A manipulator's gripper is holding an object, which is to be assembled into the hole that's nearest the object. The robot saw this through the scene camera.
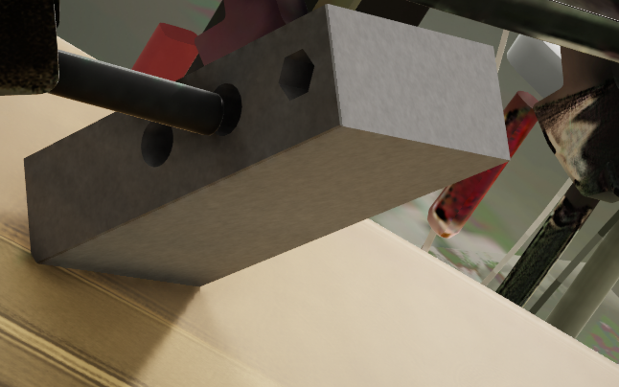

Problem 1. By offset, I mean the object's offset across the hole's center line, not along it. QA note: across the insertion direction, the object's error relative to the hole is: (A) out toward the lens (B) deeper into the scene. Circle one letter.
B
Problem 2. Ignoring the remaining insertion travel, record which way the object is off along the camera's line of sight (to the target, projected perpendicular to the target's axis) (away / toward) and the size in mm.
Away, 0.9 mm
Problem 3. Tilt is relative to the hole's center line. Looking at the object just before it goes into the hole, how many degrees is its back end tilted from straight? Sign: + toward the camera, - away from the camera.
-16°
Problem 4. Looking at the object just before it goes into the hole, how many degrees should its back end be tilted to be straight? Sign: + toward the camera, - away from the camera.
+16°
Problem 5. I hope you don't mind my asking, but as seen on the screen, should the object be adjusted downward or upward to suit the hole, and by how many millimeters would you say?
Upward, 2.0 mm
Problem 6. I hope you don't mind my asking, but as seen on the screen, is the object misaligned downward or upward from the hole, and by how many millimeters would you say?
Downward, 2.0 mm
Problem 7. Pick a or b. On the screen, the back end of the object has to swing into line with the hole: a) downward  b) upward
a
